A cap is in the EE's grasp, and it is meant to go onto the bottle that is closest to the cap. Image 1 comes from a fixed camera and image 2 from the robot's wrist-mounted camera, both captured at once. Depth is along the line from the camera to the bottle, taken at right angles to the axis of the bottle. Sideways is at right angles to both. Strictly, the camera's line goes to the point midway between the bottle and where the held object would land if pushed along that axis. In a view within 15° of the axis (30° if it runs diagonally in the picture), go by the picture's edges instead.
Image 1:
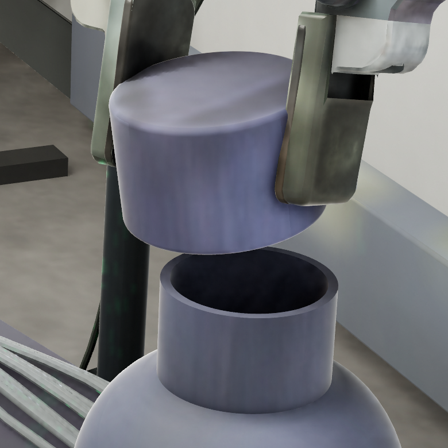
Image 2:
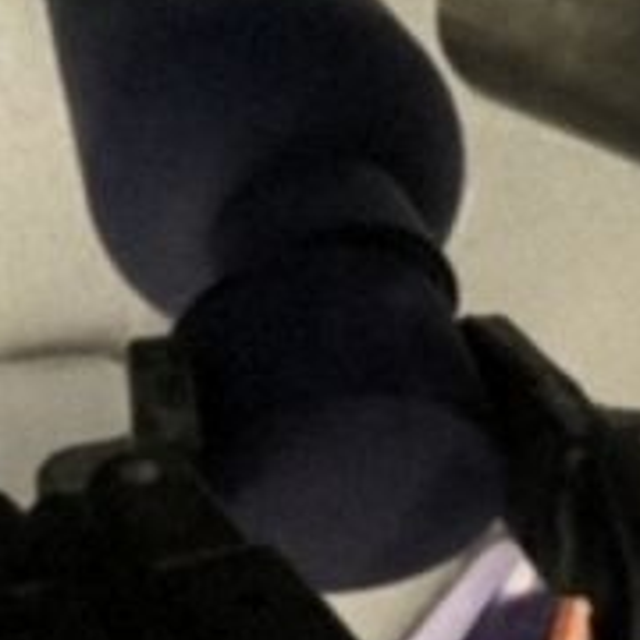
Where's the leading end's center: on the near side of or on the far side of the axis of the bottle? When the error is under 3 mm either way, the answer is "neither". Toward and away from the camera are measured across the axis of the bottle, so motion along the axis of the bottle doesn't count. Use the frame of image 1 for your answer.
far side

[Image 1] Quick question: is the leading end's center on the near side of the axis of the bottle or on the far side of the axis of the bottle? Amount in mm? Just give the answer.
far side, 8.6 mm

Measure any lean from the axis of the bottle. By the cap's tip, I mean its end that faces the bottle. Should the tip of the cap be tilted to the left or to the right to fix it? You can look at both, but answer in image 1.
The tip should be tilted to the left.

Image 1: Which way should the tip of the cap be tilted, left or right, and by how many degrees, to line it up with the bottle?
Left, 8 degrees

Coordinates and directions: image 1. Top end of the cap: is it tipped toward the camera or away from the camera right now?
toward
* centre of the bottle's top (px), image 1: (249, 279)
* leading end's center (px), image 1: (225, 209)
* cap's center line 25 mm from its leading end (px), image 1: (213, 98)
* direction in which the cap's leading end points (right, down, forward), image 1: [0.10, 0.91, 0.39]
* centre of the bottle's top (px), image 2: (345, 319)
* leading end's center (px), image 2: (307, 351)
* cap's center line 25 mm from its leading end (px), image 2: (343, 490)
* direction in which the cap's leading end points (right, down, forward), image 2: [-0.01, -0.61, 0.79]
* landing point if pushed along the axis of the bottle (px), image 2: (287, 304)
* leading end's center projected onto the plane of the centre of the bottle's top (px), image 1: (222, 261)

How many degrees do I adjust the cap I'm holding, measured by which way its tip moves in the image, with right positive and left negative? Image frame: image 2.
-7°

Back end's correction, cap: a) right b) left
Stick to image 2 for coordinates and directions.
a

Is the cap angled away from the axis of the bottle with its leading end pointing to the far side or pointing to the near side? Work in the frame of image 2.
near side

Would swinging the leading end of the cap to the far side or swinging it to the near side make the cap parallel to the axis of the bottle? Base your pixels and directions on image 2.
far side
